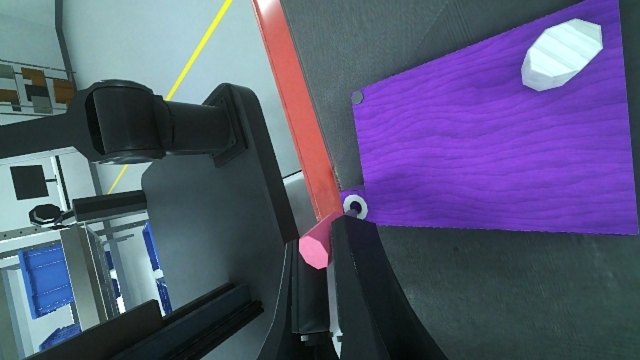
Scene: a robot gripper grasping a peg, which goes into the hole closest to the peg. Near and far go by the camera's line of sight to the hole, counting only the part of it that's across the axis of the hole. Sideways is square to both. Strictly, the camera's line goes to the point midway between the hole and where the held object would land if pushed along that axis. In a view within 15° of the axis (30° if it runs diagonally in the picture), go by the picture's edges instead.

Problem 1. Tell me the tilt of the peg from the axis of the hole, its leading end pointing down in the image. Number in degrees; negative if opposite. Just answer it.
-10

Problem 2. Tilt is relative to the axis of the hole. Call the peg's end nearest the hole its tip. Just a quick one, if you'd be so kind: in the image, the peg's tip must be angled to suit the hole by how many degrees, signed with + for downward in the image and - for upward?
+10°

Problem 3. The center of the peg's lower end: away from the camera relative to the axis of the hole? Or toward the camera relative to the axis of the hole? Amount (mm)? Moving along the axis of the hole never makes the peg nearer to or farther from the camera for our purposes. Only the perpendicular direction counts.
0.7 mm toward

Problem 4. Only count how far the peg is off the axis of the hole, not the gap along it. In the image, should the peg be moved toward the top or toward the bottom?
Top
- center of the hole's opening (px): [354, 207]
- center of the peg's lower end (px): [354, 211]
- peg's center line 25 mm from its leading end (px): [336, 229]
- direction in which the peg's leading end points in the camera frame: [0.56, -0.32, 0.76]
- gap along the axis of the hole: 3.5 mm
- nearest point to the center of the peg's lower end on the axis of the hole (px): [352, 209]
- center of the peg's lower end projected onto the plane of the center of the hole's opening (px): [357, 210]
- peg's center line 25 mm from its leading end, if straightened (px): [334, 222]
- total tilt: 11 deg
